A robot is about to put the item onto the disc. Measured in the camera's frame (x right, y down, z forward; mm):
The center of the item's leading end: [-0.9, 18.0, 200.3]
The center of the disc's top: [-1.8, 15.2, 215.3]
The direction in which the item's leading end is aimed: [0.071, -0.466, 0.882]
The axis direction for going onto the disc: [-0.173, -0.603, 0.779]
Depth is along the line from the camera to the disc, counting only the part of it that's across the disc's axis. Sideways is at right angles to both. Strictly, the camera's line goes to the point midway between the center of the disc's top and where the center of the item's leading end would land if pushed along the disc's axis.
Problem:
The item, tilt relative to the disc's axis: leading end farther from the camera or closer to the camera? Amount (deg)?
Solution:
13° farther
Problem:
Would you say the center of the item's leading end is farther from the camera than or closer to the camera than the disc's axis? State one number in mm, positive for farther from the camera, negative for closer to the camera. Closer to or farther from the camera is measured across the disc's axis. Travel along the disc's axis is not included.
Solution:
-7.1
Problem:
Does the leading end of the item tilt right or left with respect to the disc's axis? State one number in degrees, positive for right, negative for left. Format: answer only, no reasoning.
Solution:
+12
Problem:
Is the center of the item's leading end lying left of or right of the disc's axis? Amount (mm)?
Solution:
0.2 mm left
